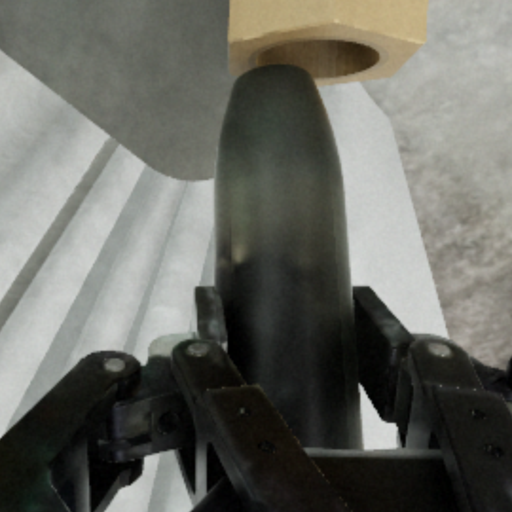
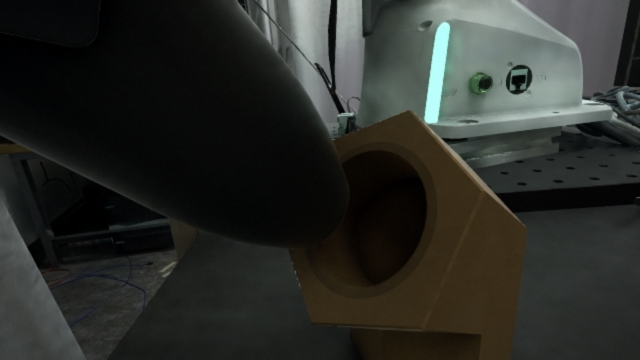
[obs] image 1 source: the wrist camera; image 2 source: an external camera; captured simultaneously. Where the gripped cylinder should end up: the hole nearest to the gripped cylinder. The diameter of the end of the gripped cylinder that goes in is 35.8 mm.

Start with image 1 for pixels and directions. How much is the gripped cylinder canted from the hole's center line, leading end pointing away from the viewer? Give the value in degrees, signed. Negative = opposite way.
11.5

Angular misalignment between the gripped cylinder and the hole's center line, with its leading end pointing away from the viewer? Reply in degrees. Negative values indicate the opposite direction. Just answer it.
11.5

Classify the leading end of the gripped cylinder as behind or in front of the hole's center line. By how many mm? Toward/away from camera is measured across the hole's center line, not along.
behind, 2.8 mm

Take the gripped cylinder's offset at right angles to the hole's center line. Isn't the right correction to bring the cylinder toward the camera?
Yes

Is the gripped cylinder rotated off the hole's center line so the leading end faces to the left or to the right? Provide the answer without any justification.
left

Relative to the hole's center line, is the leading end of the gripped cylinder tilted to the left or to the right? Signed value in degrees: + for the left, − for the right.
5.8
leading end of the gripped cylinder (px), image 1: [271, 81]
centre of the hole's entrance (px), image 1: [315, 61]
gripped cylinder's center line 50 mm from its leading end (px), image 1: [279, 234]
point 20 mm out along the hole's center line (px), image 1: [312, 126]
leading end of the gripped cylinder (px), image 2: [311, 208]
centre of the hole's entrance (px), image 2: [360, 215]
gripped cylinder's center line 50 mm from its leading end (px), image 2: [161, 85]
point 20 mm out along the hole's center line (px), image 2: [308, 191]
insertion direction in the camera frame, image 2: [0.66, 0.33, 0.67]
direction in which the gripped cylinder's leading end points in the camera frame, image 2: [0.51, 0.49, 0.71]
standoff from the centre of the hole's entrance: 5.2 mm
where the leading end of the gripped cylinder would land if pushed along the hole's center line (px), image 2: [323, 213]
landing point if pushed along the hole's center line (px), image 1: [272, 64]
